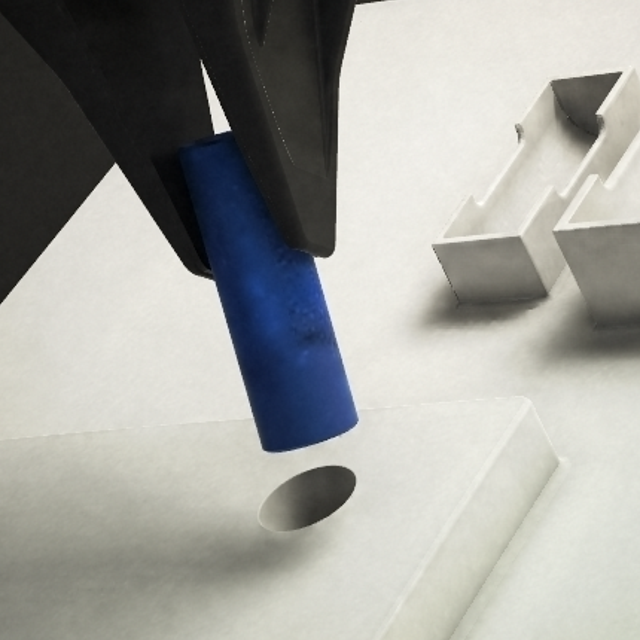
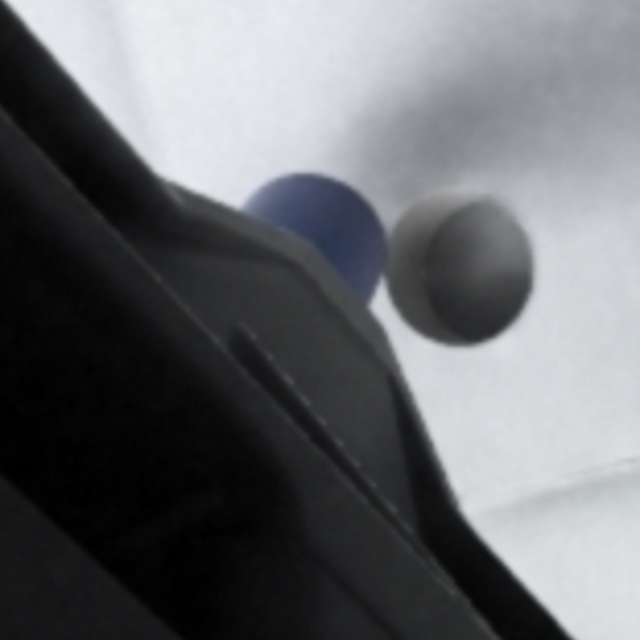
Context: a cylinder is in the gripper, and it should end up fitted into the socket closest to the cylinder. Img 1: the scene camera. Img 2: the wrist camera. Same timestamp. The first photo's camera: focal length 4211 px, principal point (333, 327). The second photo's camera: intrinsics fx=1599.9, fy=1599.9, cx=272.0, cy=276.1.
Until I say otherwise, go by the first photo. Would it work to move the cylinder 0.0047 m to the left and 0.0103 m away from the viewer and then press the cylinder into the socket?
Not yet. Swing the cylinder's back end 9° to the left and 20° toward the viewer, pivoting on its leading end. Then make that move, and push it straight in.

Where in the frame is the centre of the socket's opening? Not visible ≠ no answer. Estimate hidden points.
(306, 497)

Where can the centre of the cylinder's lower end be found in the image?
(311, 438)

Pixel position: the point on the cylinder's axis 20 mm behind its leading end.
(276, 314)

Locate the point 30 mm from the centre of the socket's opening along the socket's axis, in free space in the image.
(233, 344)

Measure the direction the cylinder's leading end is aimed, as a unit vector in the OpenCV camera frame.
[0.27, 0.96, 0.12]

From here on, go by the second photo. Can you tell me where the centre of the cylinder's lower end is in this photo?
(309, 246)

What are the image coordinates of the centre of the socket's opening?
(457, 266)

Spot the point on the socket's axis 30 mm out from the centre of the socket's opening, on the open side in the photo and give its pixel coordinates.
(359, 258)

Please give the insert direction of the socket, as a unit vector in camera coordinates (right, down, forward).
[0.40, 0.02, 0.92]

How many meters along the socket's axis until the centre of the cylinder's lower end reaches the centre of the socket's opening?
0.0146 m

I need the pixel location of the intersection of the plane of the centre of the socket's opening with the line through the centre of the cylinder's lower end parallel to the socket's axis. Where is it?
(359, 251)

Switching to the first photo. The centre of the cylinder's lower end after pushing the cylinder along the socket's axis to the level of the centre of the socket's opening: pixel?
(347, 513)

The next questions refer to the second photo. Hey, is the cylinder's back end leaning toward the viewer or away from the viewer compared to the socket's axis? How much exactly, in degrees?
13° toward

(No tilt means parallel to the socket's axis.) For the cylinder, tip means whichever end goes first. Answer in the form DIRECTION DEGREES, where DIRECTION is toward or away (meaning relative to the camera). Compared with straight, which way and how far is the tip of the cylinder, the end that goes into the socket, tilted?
away 13

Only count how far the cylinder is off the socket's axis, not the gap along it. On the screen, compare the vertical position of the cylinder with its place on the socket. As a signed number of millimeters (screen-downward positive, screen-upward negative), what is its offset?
-0.7 mm
